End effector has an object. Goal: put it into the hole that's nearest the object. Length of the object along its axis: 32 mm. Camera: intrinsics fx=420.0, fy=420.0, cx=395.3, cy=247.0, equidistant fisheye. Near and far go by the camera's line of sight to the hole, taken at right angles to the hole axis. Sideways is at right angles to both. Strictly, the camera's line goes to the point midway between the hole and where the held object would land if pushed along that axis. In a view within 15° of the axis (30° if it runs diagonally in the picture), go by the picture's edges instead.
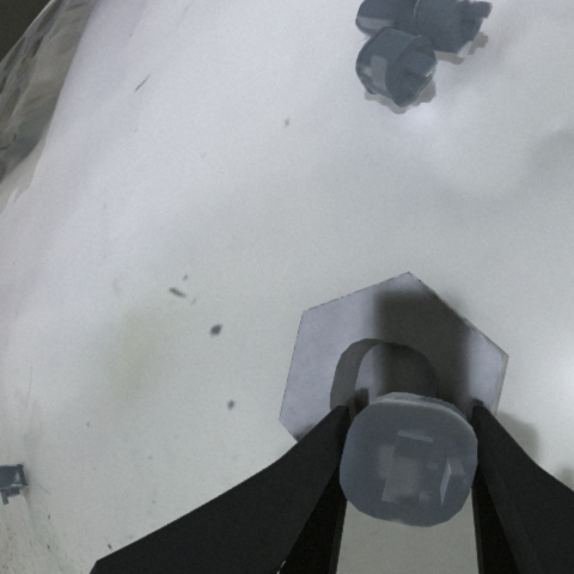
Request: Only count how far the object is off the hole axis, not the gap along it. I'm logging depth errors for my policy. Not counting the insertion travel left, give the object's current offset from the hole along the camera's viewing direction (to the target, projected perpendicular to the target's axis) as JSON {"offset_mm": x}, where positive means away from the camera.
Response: {"offset_mm": -4.9}
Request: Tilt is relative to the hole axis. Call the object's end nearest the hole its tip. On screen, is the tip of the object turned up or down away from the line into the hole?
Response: up
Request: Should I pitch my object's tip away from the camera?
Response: No.
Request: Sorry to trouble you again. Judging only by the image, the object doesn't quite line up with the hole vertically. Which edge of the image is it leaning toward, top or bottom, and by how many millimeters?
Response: Bottom, 18.4 mm
